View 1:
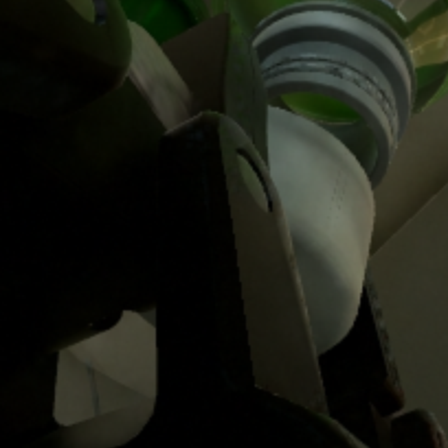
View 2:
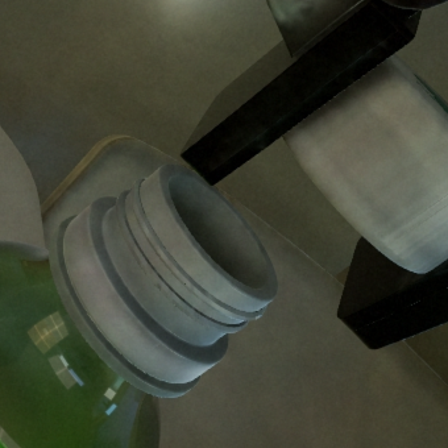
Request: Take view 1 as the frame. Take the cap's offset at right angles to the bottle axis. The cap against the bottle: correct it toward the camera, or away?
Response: away

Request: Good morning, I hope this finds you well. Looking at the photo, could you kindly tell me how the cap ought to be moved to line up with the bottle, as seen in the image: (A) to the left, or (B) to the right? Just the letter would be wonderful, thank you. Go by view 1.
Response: B
